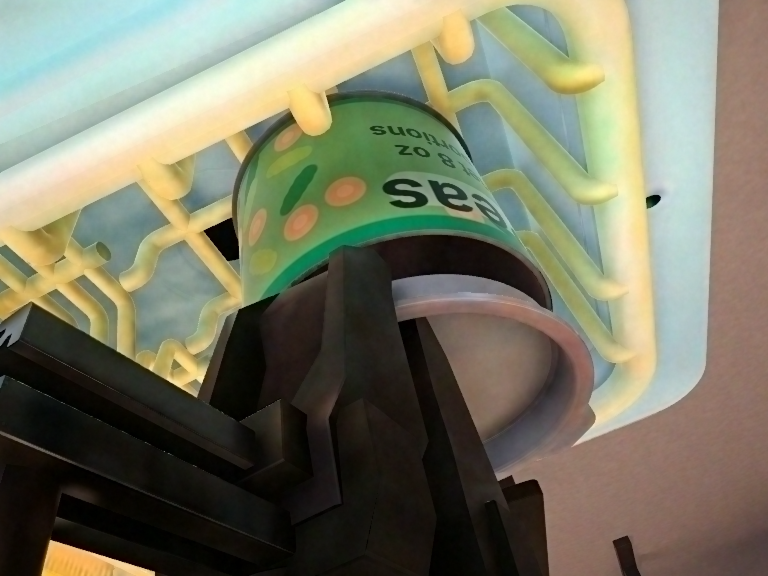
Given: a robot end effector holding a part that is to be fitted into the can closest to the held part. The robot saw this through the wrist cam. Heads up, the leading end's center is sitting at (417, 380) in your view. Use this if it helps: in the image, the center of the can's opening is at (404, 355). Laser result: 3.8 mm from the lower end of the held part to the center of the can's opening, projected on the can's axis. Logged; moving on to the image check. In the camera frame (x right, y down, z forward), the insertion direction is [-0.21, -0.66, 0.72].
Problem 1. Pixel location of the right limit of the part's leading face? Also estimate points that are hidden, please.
(558, 343)
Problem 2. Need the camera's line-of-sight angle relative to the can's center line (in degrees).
50.6°
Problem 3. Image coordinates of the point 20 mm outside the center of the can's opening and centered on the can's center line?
(430, 437)
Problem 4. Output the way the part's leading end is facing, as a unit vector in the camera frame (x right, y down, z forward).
[-0.15, -0.68, 0.72]
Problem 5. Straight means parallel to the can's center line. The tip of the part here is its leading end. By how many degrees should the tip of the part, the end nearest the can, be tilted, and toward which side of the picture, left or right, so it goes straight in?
3.7° to the left
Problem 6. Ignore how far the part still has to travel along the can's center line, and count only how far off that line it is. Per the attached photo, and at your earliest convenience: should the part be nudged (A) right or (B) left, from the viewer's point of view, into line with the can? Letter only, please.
B
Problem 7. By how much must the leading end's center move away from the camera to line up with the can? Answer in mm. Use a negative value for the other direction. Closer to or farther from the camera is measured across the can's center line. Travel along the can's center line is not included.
-4
